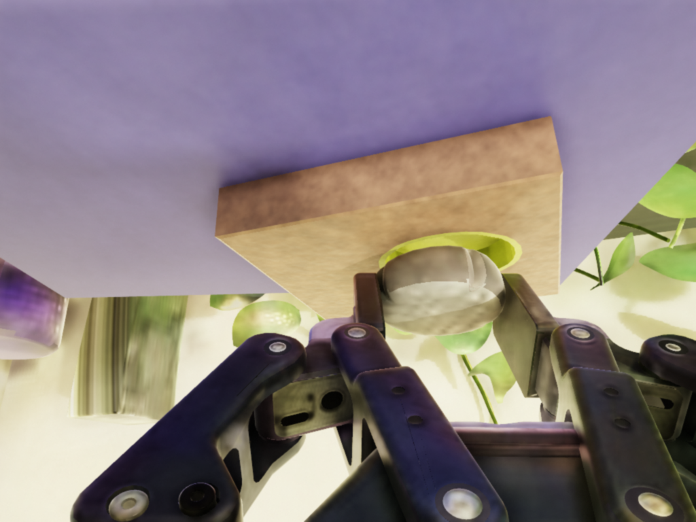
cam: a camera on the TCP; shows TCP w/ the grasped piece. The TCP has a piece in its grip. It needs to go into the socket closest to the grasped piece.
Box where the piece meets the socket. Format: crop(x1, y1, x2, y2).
crop(330, 130, 600, 400)
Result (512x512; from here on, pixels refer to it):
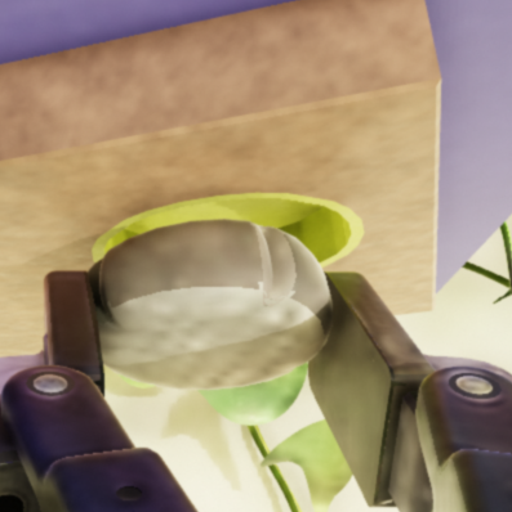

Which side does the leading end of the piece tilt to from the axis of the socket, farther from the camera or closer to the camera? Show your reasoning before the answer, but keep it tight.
Leading end at (197, 270)
10 mm back along its center line: (202, 320)
If it were straight, that would be at (202, 326)
The difference has a component of 4.0 px closer to the camera
At about 1.99 px/mm, that's 4.0 / 1.99 = 2.0 mm
Its tail end leans asin(2.0 / 10) = 12° that way, so its leading end points farther from the camera
Final answer: farther

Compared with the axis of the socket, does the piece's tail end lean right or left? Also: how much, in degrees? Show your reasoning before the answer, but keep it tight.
Leading end at (197, 270)
10 mm back along its center line: (202, 320)
If it were straight, that would be at (202, 326)
The difference has a component of 1.2 px right
At about 6.17 px/mm, that's 1.2 / 6.17 = 0.2 mm
Its tail end leans asin(0.2 / 10) = 1° that way, so its leading end points left
Final answer: right, 1°

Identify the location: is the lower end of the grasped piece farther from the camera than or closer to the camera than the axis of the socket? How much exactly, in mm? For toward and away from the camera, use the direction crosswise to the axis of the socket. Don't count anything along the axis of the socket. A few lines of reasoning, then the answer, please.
Leading end at (197, 270), socket at (225, 247)
Gap along the axis ≈ 5.2 mm
Pushed straight in, it lands at (194, 242)
Its miss has a component of 7.5 px closer to the camera
Scale that way ≈ 2.3 px/mm
Offset = 7.5 / 2.3 = 3.3 mm
Final answer: closer, 3.3 mm

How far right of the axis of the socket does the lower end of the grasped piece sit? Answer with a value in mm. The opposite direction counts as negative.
-5.1
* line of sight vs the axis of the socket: 67°
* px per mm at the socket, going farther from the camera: 2.3
